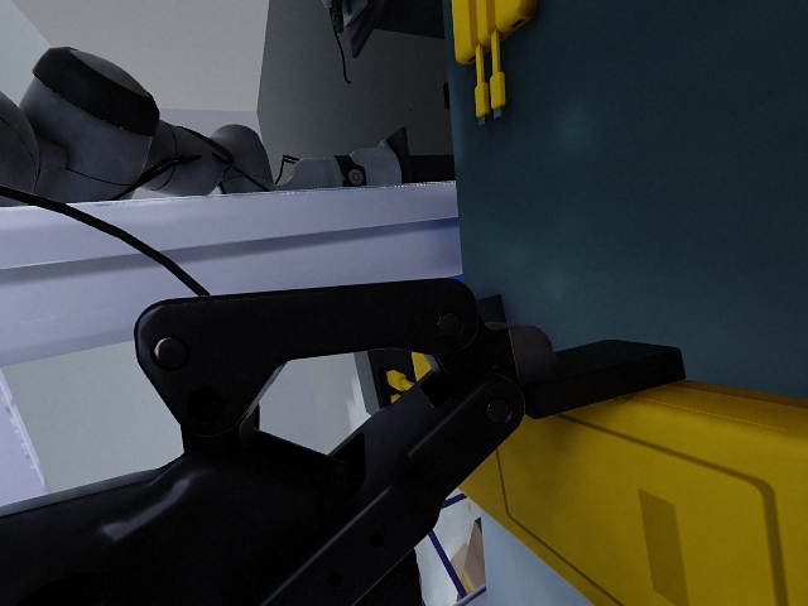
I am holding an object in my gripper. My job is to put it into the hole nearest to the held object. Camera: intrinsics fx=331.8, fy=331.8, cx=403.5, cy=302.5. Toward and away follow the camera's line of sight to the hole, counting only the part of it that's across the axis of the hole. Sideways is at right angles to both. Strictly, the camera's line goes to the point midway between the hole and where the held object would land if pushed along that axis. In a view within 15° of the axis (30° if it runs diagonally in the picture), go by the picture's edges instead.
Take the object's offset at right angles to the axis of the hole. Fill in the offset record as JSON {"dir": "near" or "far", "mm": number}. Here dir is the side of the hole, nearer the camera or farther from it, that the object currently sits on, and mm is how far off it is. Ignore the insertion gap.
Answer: {"dir": "near", "mm": 3.0}
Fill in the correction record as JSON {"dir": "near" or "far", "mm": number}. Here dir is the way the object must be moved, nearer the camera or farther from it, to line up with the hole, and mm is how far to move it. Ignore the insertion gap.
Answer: {"dir": "far", "mm": 3.0}
